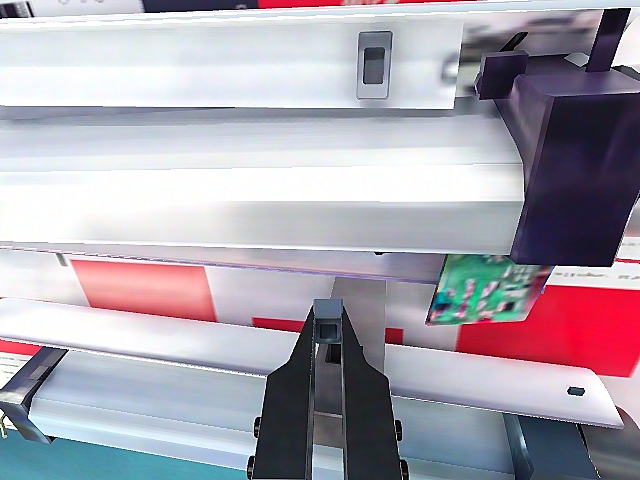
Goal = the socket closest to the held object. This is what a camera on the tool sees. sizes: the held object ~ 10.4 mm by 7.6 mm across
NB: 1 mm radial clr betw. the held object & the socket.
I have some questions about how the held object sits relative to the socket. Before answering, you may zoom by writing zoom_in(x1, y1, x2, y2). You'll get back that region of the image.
zoom_in(260, 260, 390, 390)
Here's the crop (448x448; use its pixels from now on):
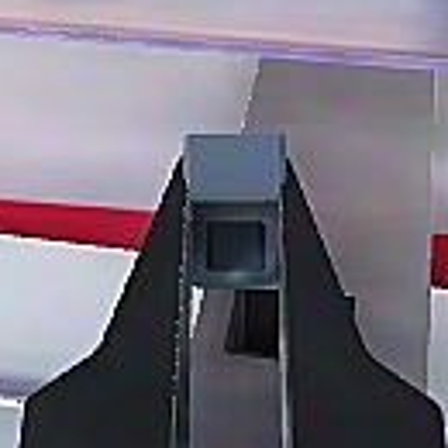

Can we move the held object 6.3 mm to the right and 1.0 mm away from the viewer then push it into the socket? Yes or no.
No. Swing the held object's rear end 19° away from the viewer, pivoting on its leading end. Twist it 9° clockwise, as seen from its rear end. Then make that move, and slide it straight in.

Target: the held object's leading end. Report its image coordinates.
(236, 259)

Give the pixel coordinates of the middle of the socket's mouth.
(290, 324)

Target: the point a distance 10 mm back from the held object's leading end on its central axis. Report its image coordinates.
(235, 213)

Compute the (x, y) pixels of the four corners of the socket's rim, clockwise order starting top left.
(244, 288), (347, 300), (340, 363), (231, 349)

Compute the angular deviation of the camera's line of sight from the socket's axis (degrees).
44

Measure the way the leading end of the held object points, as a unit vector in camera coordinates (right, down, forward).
[0.03, 0.68, 0.74]

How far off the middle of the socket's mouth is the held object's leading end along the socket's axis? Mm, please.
10.9 mm

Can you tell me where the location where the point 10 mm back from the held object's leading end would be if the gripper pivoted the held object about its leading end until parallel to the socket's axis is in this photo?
(236, 190)

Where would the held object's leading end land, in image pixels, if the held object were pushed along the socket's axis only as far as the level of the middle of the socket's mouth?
(236, 329)

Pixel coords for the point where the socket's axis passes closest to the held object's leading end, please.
(292, 254)

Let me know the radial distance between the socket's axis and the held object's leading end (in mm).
6.4
